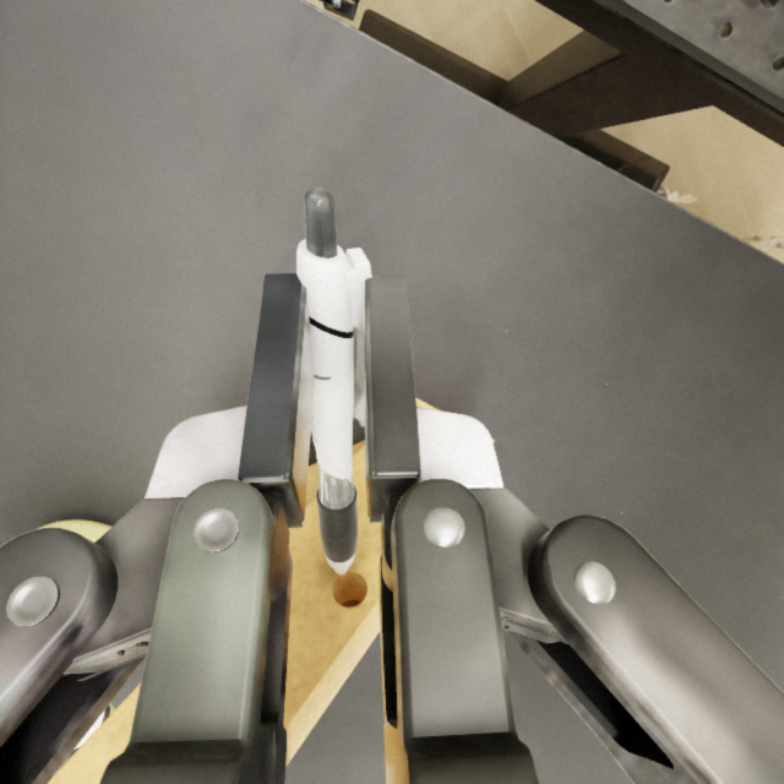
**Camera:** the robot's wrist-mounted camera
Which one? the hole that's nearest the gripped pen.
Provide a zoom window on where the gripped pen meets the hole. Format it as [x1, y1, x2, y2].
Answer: [260, 520, 390, 650]
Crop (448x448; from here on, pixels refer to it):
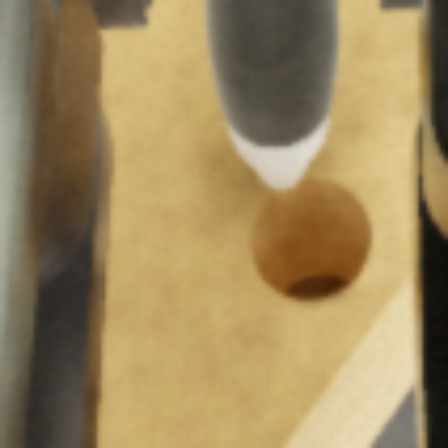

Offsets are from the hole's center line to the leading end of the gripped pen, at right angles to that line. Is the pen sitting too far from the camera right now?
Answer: Yes

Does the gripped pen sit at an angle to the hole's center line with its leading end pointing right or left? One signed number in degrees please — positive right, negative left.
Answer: -1.5

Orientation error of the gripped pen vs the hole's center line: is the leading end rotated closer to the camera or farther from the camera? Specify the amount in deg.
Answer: 1.0 degrees farther

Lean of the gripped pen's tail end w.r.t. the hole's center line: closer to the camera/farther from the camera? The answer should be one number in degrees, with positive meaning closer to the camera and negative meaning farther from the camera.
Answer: 1.0
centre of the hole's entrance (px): [311, 238]
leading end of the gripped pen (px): [282, 172]
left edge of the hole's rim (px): [250, 248]
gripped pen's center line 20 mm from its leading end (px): [276, 88]
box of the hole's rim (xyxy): [250, 179, 372, 300]
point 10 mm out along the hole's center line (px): [307, 199]
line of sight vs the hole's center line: 20.9 degrees
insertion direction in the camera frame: [-0.02, 0.68, 0.74]
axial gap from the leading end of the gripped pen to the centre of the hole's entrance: 0.8 mm
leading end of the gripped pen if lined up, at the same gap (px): [311, 235]
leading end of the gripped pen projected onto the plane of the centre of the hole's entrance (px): [282, 175]
